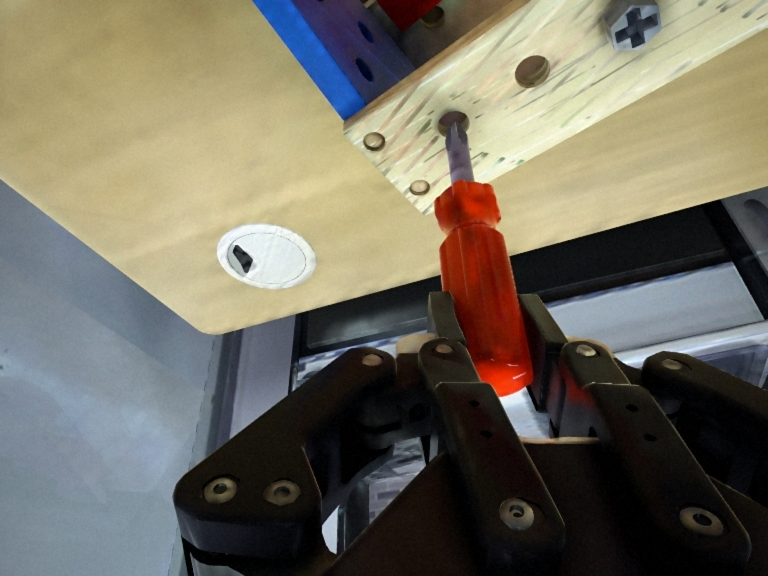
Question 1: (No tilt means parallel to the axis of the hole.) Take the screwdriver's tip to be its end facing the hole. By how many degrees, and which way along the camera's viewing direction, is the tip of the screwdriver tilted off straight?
3° away from the camera
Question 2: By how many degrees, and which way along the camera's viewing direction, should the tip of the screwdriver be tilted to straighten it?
3° toward the camera
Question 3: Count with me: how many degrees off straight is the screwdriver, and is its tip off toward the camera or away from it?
3 degrees, away from the camera.
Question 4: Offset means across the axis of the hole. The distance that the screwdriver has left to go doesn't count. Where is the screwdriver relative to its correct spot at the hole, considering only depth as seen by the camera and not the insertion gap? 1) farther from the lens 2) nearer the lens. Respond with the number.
2
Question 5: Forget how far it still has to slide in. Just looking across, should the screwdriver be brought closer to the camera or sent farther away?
farther away
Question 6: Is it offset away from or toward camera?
Toward
